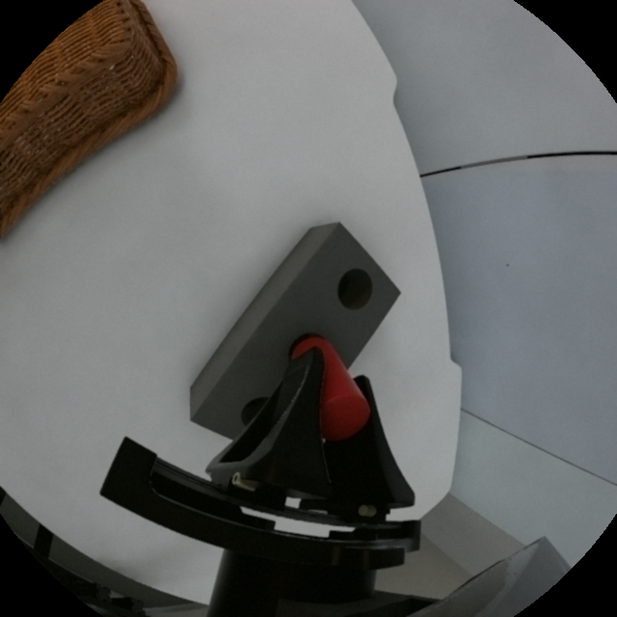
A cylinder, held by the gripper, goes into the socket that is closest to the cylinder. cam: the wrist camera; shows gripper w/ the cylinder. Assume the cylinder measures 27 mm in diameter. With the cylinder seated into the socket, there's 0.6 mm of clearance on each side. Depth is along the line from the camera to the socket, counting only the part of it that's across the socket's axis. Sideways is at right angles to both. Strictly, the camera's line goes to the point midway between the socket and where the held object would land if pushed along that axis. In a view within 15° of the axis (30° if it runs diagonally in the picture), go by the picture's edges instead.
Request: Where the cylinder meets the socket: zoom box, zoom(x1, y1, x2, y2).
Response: zoom(260, 290, 440, 470)
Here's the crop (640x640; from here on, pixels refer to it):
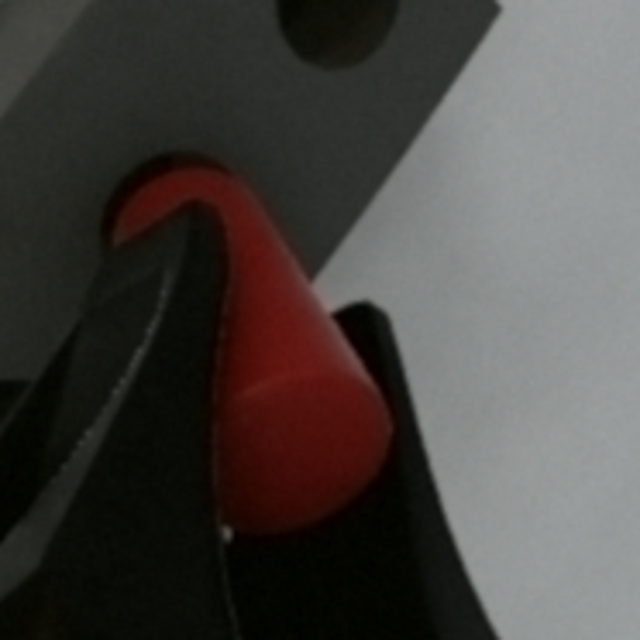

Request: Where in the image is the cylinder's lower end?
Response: [188, 236]

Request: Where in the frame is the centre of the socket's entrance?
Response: [173, 224]

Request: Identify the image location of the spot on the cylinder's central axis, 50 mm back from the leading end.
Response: [267, 413]

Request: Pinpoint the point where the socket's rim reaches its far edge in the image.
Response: [220, 265]

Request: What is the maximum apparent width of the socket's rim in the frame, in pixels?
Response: 155 px

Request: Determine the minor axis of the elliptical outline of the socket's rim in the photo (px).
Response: 130 px

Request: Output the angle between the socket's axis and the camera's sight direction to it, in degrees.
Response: 32 degrees

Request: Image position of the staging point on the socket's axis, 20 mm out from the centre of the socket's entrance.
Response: [223, 267]

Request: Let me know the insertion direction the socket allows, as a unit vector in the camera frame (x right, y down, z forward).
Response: [-0.40, -0.20, 0.89]

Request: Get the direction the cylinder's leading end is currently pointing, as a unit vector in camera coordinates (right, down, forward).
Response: [-0.19, -0.30, 0.94]

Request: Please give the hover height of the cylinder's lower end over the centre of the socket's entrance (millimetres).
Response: 5 mm

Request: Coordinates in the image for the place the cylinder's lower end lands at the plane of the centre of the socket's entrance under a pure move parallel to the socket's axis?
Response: [175, 225]

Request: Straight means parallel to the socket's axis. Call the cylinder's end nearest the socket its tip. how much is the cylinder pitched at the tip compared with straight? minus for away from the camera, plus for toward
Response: -5°

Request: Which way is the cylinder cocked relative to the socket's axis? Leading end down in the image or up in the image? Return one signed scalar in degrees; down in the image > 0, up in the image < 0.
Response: -13
